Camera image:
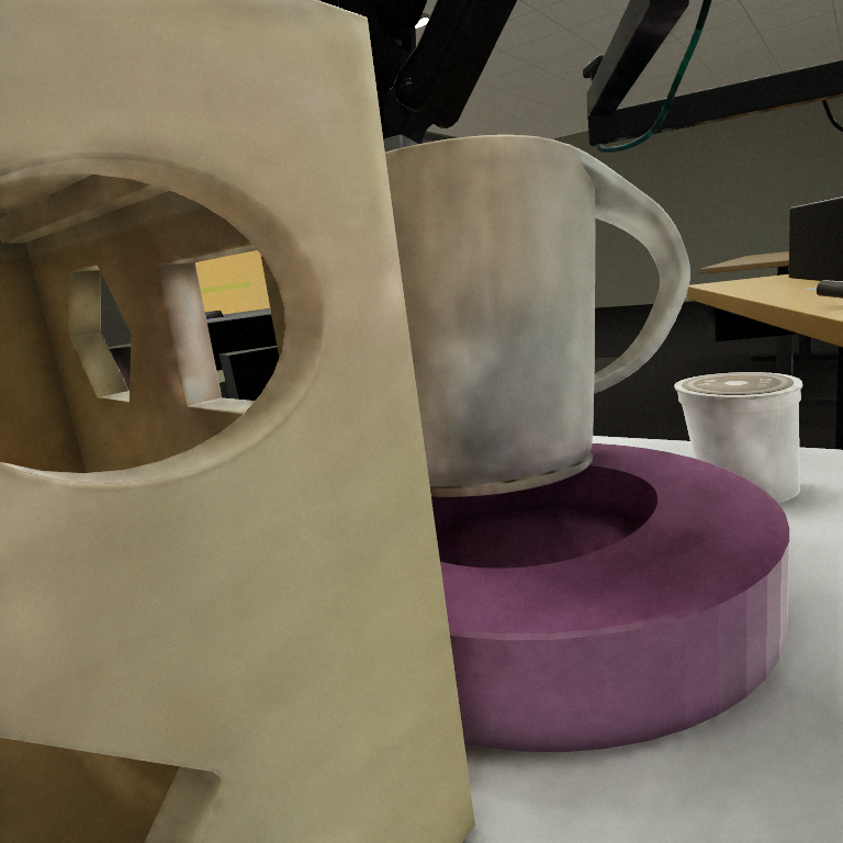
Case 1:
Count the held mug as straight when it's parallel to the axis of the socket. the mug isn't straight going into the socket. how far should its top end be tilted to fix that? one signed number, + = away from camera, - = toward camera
-5°
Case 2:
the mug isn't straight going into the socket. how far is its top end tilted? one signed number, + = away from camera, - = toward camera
+5°
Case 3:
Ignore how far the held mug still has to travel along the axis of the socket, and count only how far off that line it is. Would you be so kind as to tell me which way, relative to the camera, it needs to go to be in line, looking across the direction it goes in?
Toward the camera
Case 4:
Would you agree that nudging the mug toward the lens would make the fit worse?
No
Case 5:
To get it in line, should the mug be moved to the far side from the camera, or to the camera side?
To the camera side, 27 mm.
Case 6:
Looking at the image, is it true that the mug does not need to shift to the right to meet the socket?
No
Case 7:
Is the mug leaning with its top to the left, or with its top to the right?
Top to the right
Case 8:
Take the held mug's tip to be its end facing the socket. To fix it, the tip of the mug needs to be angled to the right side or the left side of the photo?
It needs to be angled to the right side.
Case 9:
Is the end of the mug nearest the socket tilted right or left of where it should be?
left
